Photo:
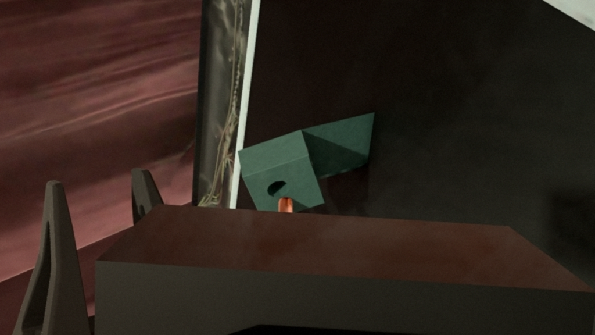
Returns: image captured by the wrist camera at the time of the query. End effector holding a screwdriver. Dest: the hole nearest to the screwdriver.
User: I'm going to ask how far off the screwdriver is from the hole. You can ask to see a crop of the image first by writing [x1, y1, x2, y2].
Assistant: [220, 150, 320, 250]
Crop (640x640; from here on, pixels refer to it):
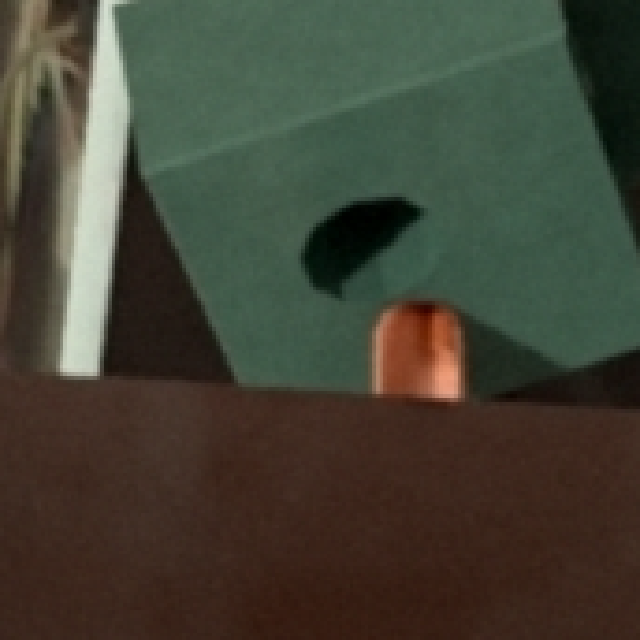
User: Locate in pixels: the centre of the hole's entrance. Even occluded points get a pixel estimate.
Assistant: [372, 250]
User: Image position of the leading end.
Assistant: [418, 332]
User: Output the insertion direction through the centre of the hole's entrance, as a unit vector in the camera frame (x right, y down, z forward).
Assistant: [-0.18, -0.64, 0.75]
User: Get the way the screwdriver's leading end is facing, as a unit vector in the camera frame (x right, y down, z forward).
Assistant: [0.00, -0.63, 0.78]
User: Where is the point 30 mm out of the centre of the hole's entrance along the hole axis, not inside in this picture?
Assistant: [449, 572]
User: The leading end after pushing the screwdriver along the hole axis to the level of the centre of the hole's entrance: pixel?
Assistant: [417, 326]
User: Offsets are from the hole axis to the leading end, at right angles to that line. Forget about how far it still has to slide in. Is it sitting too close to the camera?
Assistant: No
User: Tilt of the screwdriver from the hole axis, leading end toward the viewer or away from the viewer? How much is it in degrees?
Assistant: 3 degrees away
